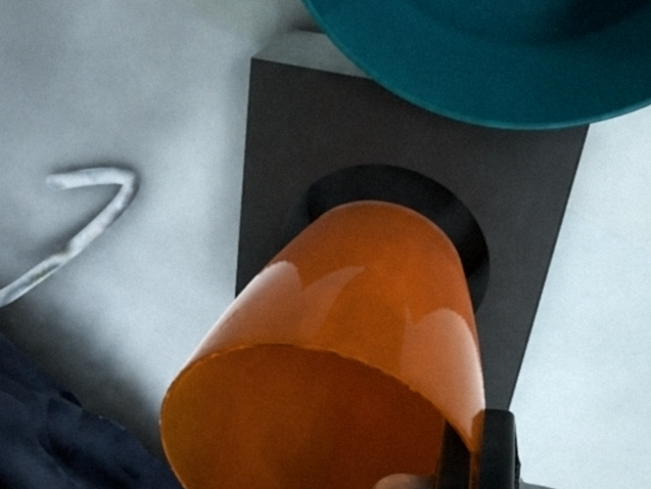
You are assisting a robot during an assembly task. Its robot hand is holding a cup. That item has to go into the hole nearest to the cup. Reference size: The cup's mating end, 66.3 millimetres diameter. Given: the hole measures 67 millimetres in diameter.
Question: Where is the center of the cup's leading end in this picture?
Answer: (380, 269)

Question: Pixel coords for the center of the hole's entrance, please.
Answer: (381, 262)

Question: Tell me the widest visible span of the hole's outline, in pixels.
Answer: 213 px

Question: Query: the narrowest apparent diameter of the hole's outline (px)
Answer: 182 px

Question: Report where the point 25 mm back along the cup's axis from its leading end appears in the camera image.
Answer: (363, 320)

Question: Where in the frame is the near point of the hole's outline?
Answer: (415, 171)

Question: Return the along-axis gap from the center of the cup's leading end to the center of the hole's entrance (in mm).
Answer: 4.1 mm

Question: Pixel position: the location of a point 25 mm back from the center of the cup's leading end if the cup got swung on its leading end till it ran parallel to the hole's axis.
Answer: (364, 312)

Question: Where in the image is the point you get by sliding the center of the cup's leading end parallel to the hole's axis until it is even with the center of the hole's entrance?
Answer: (382, 263)

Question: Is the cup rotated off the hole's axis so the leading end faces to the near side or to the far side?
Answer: near side
